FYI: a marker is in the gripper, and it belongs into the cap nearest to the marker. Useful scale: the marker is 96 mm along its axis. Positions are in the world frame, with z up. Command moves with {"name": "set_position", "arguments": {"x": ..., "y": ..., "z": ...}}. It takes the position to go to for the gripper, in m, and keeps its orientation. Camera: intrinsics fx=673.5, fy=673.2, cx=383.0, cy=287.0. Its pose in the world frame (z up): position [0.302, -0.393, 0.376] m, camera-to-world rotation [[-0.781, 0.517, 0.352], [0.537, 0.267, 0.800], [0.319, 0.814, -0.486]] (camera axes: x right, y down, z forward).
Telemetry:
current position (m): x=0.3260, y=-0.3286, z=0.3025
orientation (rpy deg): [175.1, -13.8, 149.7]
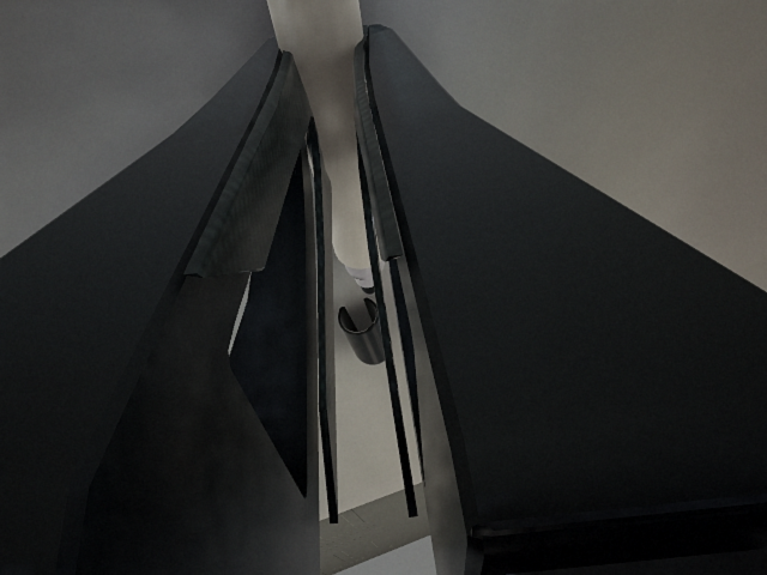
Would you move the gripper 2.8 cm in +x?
{"name": "set_position", "arguments": {"x": 0.3540, "y": -0.3286, "z": 0.3025}}

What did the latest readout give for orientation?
[175.1, -13.8, 149.7]

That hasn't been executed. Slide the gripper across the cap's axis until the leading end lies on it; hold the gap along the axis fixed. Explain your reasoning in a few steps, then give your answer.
Now at x=0.3260, y=-0.3286, z=0.3025
Move by x=0.0046, y=-0.0021, z=-0.0039
x: 0.3260 + 0.0046 = 0.3306
y: -0.3286 - 0.0021 = -0.3307
z: 0.3025 - 0.0039 = 0.2986
So: {"name": "set_position", "arguments": {"x": 0.3306, "y": -0.3307, "z": 0.2986}}
